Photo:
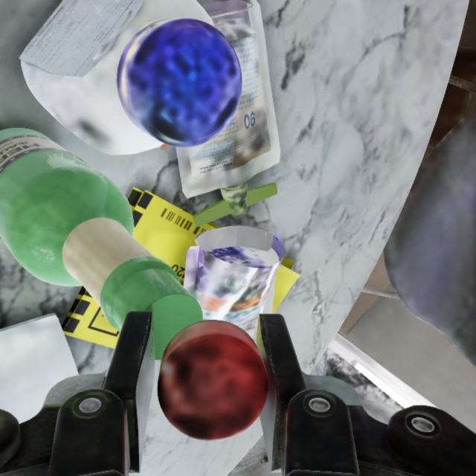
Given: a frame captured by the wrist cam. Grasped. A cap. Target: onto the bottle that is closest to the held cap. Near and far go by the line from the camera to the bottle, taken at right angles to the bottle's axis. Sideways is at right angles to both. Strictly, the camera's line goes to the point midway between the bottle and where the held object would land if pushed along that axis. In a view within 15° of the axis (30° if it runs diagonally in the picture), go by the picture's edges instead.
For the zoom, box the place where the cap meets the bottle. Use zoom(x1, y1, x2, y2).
zoom(60, 216, 320, 476)
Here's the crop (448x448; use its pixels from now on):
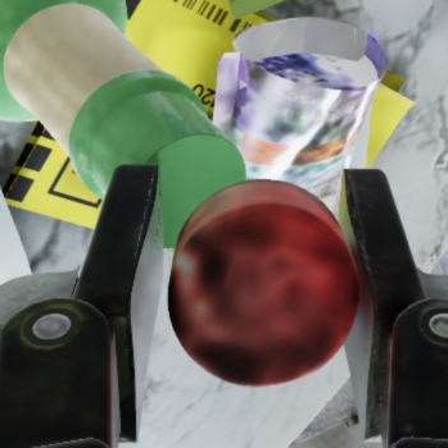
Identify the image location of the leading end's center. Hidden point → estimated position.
[261, 263]
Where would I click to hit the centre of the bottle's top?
[189, 193]
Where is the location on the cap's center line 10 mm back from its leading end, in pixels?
[265, 292]
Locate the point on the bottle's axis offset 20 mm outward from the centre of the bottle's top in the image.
[247, 260]
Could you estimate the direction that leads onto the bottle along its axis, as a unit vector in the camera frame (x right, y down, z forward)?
[-0.52, -0.36, 0.78]
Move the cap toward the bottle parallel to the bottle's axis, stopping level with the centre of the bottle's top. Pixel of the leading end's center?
[186, 178]
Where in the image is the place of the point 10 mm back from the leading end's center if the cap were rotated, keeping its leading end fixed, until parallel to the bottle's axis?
[297, 305]
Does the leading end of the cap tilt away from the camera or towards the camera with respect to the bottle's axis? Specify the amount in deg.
28° away
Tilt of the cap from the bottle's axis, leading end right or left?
Right
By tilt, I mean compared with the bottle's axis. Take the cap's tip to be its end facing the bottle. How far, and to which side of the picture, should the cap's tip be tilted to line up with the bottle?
11° to the left
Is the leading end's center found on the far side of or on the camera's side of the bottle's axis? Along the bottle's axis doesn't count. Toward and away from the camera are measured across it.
Camera's side
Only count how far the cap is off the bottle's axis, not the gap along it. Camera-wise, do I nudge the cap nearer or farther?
farther
